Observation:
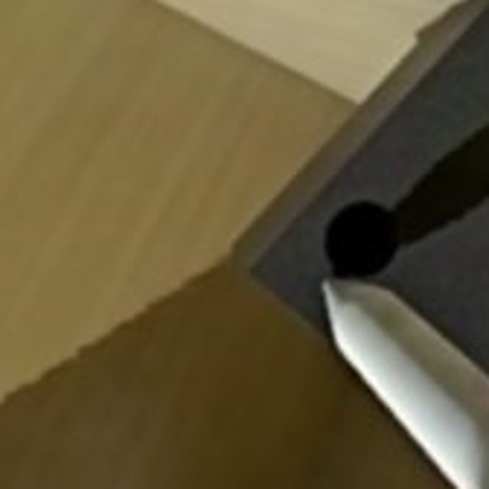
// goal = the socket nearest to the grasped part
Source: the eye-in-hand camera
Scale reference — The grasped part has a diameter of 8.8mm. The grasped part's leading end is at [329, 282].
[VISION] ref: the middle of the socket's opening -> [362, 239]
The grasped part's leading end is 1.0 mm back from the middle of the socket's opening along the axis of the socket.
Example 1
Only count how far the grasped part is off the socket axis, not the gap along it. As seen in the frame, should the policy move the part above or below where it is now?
Above
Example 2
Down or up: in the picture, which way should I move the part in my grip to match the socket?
up
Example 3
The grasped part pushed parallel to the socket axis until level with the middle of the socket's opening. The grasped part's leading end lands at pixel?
[327, 281]
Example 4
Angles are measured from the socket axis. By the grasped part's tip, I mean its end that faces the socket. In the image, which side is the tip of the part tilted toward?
Left
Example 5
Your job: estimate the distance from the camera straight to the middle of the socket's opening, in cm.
14.1 cm
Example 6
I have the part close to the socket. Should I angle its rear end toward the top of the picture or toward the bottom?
Top
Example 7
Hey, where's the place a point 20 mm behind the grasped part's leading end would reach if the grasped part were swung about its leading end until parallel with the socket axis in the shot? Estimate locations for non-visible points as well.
[355, 307]
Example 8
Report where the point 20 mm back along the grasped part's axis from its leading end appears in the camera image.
[378, 332]
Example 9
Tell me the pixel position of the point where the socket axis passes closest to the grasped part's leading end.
[363, 240]
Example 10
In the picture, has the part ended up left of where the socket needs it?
Yes
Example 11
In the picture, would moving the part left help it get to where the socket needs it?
No
